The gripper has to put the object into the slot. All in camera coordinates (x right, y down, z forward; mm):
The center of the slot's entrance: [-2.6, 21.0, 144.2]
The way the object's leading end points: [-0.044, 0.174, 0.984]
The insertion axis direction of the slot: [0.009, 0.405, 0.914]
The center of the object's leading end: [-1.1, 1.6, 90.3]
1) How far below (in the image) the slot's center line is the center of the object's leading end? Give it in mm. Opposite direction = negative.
4.1

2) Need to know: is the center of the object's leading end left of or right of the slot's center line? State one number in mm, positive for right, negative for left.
2.1

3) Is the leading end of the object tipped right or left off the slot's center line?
left

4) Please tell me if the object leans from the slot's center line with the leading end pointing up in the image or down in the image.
up
